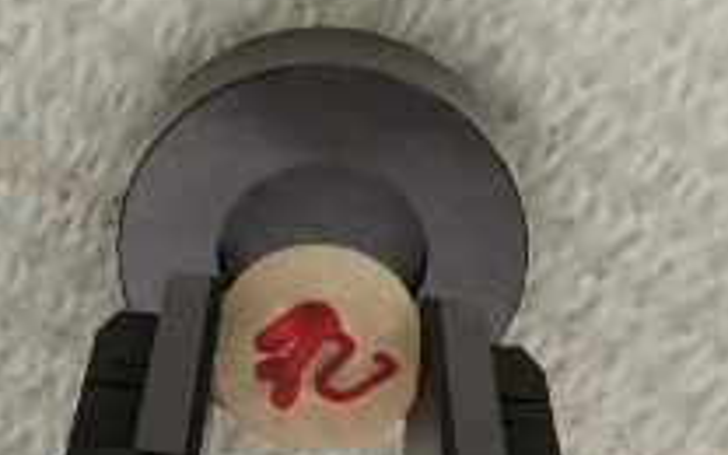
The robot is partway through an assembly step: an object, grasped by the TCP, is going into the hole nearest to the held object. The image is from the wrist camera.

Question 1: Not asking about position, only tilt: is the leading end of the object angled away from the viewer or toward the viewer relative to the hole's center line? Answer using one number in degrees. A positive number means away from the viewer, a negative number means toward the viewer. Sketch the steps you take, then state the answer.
Leading end at (318, 323)
10 mm back along its center line: (317, 373)
If it were straight, that would be at (317, 366)
The difference has a component of 8.0 px away from the viewer
At about 7.52 px/mm, that's 8.0 / 7.52 = 1.1 mm
Its back end leans asin(1.1 / 10) = 6° that way, so its leading end points toward the viewer
Final answer: -6
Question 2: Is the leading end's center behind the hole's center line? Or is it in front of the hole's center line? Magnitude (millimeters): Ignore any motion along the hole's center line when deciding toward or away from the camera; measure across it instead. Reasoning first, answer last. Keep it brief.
Leading end at (318, 323), hole at (322, 257)
Gap along the axis ≈ 30.7 mm
Pushed straight in, it lands at (321, 211)
Its miss has a component of 46.3 px toward the viewer
Scale that way ≈ 6.55 px/mm
Offset = 46.3 / 6.55 = 7.1 mm
Final answer: In front, 7.1 mm
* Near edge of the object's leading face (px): (320, 239)
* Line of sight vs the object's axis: 36°
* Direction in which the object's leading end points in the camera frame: [0.01, -0.47, 0.88]
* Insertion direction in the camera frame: [0.01, -0.37, 0.93]
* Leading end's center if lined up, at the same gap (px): (319, 374)
